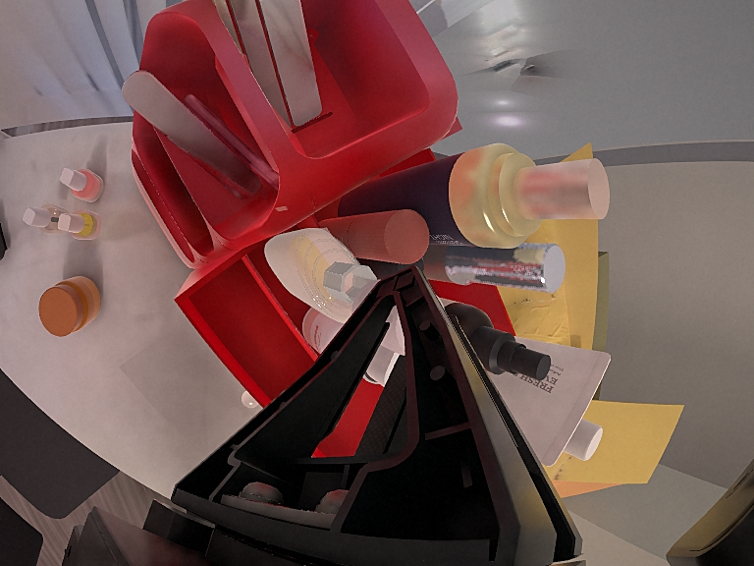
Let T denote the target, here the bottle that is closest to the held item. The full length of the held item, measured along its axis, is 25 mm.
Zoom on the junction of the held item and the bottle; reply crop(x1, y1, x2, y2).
crop(310, 240, 440, 370)
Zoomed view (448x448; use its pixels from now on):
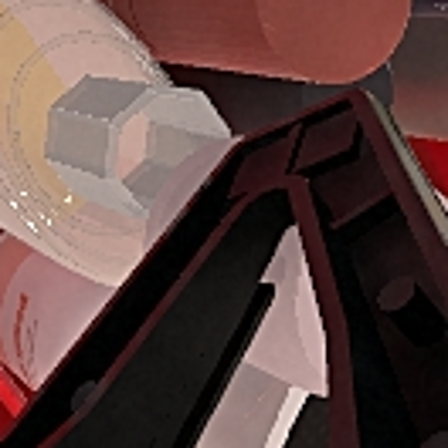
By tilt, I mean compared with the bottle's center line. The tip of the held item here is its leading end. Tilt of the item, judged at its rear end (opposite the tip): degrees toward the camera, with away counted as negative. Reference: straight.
-4°
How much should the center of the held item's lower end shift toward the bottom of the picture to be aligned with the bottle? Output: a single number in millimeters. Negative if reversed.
-6.5
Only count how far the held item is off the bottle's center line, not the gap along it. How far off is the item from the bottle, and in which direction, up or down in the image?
6.5 mm down
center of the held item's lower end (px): x=235, y=240
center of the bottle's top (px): x=169, y=154
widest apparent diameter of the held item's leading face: 208 px
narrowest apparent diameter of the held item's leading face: 170 px
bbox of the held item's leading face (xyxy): [143, 136, 318, 340]
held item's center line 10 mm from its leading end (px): x=294, y=258
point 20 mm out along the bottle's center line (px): x=257, y=179
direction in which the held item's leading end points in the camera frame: [-0.55, -0.11, 0.83]
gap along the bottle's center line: 18.9 mm
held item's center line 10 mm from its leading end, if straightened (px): x=288, y=259
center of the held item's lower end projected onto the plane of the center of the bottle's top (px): x=154, y=209
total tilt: 4 deg
